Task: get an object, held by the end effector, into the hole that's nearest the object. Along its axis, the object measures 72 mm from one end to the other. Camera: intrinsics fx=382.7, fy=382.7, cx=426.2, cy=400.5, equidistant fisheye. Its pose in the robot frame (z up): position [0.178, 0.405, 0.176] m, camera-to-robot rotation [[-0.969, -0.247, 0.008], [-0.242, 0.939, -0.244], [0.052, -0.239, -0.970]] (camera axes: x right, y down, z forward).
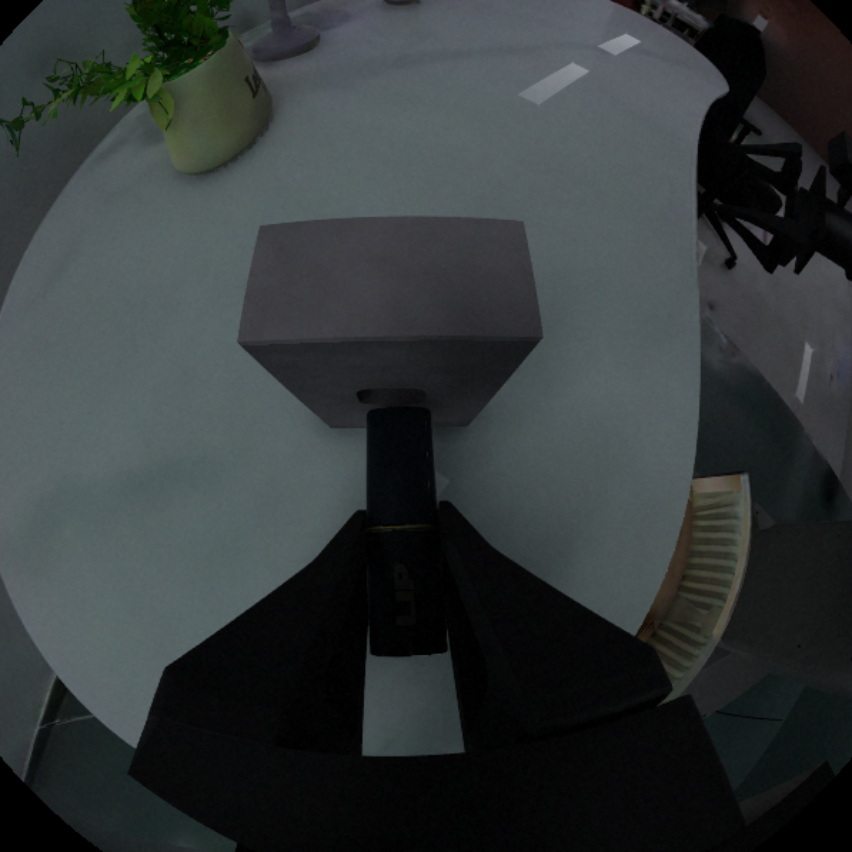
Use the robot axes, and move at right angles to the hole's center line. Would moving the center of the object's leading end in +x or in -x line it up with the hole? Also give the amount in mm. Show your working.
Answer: Move right ≈ -2.4 mm, along [-0.96, -0.27, -0.03]
Move away from the camera ≈ -4.6 mm, along [0.02, 0.01, -1.00]
x: -2.4 × -0.96 + -4.6 × 0.02 = 2.2 mm
=> 2.2 mm +x
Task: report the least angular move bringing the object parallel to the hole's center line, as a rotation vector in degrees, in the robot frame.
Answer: [-15, -4, -1]
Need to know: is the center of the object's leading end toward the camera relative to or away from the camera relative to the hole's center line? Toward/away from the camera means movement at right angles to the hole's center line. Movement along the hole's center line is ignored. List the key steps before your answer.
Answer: Leading end at (399, 419), hole at (391, 396)
Gap along the axis ≈ 6.4 mm
Pushed straight in, it lands at (398, 400)
Its miss has a component of 3.5 px away from the camera
Scale that way ≈ 0.76 px/mm
Offset = 3.5 / 0.76 = 4.6 mm
=> away
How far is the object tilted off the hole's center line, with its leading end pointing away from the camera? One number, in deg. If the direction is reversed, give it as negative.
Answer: 15
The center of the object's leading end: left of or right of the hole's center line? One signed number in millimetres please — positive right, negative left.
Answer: 2.4
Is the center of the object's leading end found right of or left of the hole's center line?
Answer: right
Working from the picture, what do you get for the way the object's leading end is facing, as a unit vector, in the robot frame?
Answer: [0.28, -0.93, -0.26]
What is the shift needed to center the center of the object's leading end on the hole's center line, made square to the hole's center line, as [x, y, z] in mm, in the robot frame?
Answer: [2.2, 0.6, 4.7]
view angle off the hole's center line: 76°
